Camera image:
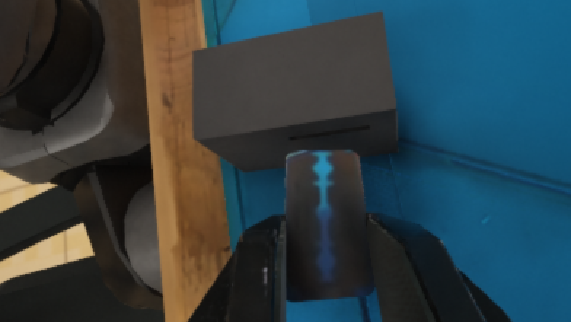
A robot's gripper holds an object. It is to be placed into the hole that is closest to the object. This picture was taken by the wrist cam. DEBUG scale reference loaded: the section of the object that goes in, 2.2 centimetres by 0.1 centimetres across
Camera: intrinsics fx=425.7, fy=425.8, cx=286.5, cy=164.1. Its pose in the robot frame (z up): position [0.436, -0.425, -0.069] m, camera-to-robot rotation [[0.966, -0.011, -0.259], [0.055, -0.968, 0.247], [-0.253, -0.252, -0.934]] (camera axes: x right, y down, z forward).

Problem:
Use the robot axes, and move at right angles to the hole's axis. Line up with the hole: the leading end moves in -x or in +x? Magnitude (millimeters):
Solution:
+x, 2 mm
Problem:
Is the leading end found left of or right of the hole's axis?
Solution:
Left
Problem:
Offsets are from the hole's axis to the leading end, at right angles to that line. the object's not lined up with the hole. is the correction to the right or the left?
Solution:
to the right
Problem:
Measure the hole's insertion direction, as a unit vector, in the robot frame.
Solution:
[-0.12, 0.99, 0.00]
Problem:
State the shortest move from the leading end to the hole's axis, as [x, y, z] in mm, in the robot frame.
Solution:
[1.5, 0.2, -5.4]
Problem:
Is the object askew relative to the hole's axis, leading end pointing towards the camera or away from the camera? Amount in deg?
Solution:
Away, 9 degrees
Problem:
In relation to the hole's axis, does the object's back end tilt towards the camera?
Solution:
Yes
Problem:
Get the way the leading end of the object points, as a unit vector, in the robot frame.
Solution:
[-0.09, 0.98, -0.16]
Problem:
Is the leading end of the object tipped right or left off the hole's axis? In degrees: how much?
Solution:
Right, 3 degrees
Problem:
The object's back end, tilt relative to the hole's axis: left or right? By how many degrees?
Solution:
Left, 3 degrees
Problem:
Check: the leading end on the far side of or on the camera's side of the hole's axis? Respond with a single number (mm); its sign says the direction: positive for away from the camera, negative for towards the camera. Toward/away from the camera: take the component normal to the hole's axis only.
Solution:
-5
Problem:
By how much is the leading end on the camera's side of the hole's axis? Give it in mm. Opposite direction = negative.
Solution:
5
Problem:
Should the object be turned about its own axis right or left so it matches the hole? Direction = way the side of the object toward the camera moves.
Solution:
Left
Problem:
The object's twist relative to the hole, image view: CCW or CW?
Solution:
CW
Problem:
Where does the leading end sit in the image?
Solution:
[322, 150]
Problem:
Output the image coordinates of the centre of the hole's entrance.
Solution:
[328, 133]
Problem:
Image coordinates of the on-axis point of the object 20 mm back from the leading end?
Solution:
[324, 218]
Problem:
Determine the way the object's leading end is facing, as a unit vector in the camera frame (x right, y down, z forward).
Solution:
[0.00, -0.91, 0.42]
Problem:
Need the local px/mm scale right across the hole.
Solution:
3.4
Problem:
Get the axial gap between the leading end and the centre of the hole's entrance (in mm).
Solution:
7 mm
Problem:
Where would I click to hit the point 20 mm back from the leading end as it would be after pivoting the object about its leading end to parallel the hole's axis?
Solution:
[328, 220]
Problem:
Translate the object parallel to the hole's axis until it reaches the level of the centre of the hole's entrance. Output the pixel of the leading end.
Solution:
[320, 127]
